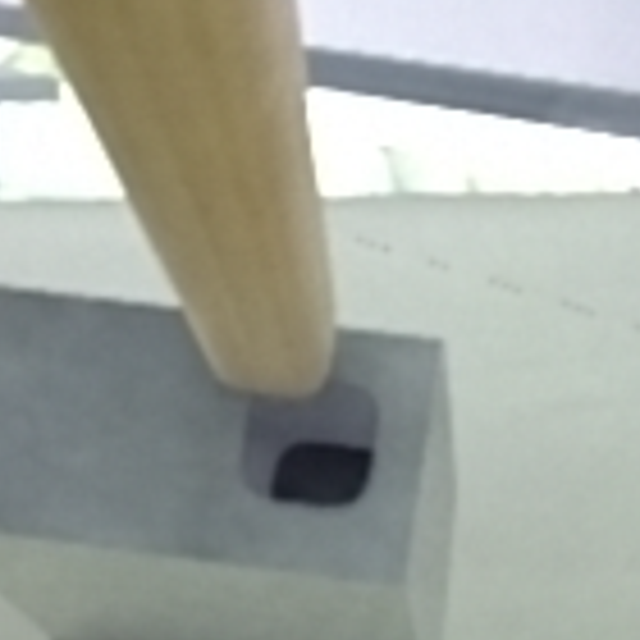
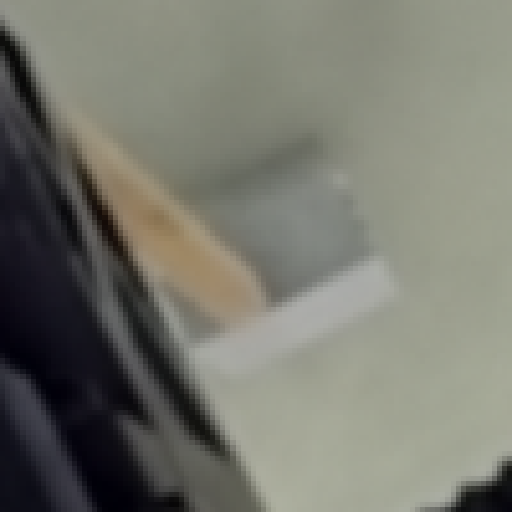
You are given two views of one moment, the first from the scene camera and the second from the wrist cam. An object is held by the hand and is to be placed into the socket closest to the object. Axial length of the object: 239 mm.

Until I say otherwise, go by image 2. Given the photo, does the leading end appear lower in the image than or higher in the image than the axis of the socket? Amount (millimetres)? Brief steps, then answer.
Leading end at (241, 301), socket at (213, 280)
Gap along the axis ≈ 2.8 mm
Pushed straight in, it lands at (245, 304)
Its miss has a component of 24.9 px toward the bottom of the picture
Scale that way ≈ 6.57 px/mm
Offset = 24.9 / 6.57 = 3.8 mm
Answer: 3.8 mm lower
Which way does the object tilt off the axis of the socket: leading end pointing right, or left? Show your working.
Leading end at (241, 301)
30 mm back along its center line: (172, 243)
If it were straight, that would be at (202, 265)
The difference has a component of 31.5 px left
At about 7.55 px/mm, that's 31.5 / 7.55 = 4.2 mm
Its tail end leans asin(4.2 / 30) = 8° that way, so its leading end points right
Answer: Right
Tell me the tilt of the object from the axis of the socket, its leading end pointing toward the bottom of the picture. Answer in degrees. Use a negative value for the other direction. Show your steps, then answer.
Leading end at (241, 301)
30 mm back along its center line: (172, 243)
If it were straight, that would be at (202, 265)
The difference has a component of 24.0 px toward the top of the picture
At about 7.43 px/mm, that's 24.0 / 7.43 = 3.2 mm
Its tail end leans asin(3.2 / 30) = 6° that way, so its leading end points toward the bottom of the picture
Answer: 6
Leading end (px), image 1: (276, 341)
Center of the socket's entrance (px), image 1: (309, 440)
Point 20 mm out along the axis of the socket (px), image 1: (272, 325)
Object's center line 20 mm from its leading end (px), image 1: (253, 265)
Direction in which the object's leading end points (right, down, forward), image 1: [-0.01, 0.11, 0.99]
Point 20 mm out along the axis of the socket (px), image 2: (186, 256)
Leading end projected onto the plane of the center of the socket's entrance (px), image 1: (281, 356)
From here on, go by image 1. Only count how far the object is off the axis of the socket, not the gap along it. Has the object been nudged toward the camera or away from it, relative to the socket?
Away from it
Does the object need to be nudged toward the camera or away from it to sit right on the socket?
Toward it
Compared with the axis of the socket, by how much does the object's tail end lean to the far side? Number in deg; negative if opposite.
-10
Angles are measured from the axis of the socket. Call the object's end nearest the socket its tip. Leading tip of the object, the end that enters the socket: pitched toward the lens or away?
Away
